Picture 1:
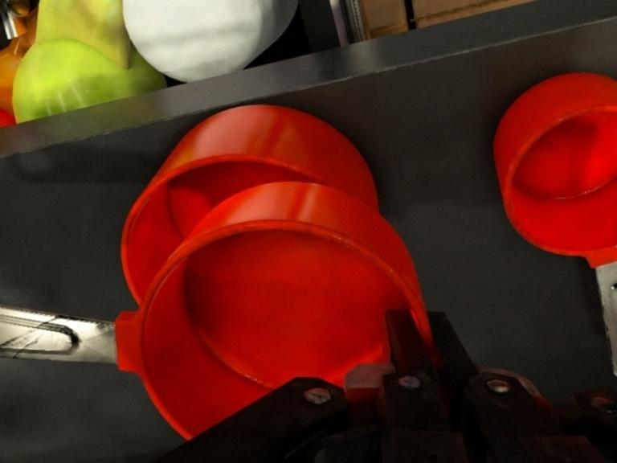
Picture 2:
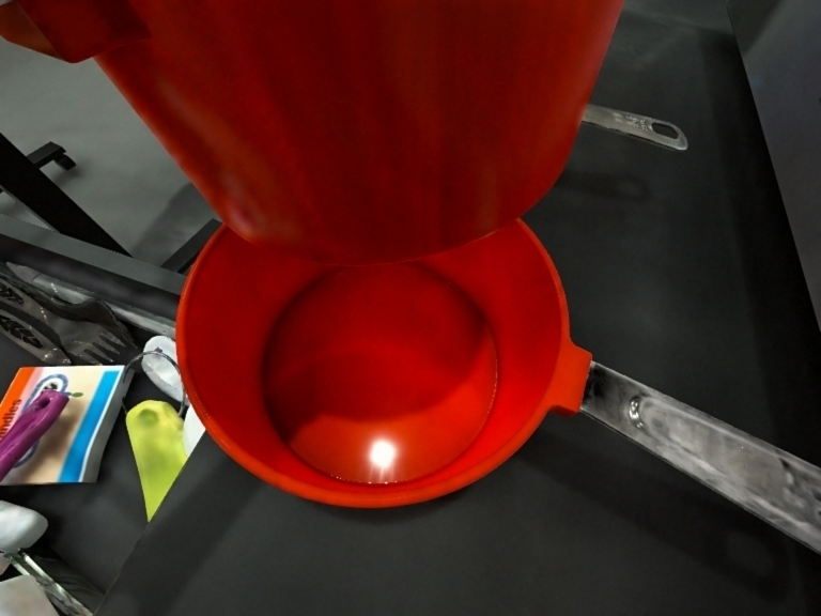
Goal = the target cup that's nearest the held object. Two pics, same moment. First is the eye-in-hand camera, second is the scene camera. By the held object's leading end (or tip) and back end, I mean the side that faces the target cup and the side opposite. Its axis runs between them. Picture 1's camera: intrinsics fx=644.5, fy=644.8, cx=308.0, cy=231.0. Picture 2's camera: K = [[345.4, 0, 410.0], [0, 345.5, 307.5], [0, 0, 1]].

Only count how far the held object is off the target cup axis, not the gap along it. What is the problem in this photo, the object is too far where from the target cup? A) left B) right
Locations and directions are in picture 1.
B
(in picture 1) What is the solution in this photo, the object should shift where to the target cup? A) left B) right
A
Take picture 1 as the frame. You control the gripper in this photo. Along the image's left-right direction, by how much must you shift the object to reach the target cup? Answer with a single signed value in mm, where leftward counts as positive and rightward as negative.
+15.2 mm
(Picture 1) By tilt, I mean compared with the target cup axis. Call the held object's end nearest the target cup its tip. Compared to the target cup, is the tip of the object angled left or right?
Right.
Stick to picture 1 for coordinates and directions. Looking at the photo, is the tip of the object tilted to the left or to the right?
To the right.
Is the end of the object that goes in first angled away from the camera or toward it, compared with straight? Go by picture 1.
away
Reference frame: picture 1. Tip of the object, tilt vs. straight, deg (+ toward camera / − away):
-10°
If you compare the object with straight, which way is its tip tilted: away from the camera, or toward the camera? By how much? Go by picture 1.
Away from the camera, 10 degrees
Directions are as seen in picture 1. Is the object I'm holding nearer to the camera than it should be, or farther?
It's nearer than it should be.
